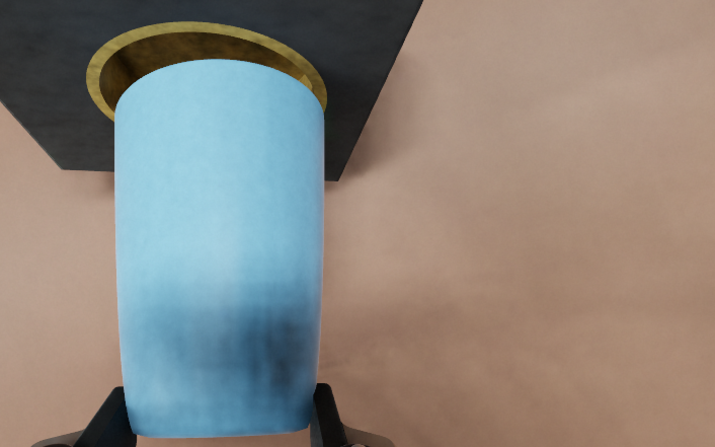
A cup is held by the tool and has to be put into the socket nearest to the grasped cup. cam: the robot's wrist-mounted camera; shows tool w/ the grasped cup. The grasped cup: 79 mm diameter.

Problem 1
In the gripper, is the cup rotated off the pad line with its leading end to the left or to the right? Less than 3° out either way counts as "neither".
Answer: neither
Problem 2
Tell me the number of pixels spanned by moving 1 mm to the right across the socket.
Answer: 2.6
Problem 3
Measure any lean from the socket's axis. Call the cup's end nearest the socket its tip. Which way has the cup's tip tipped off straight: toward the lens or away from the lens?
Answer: Away from the lens, by 5°.
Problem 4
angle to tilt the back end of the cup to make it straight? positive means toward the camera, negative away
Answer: -5°
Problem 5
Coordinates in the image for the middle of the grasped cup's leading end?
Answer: (221, 127)
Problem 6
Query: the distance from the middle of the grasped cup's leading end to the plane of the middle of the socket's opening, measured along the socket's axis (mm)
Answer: 10.6 mm
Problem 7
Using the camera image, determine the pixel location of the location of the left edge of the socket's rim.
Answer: (100, 92)
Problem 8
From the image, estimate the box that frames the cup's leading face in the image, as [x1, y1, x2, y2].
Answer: [115, 57, 323, 174]
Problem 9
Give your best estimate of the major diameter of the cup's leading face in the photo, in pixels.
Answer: 209 px
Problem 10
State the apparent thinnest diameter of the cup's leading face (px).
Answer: 117 px
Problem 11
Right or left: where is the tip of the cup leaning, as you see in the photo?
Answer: left
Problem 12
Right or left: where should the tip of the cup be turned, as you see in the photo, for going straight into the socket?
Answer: right
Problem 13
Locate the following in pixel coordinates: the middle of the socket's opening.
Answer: (209, 103)
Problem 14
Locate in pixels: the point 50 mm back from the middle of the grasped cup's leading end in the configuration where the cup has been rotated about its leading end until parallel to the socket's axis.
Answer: (213, 253)
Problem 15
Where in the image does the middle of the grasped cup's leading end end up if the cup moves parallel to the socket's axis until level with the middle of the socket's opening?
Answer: (222, 103)
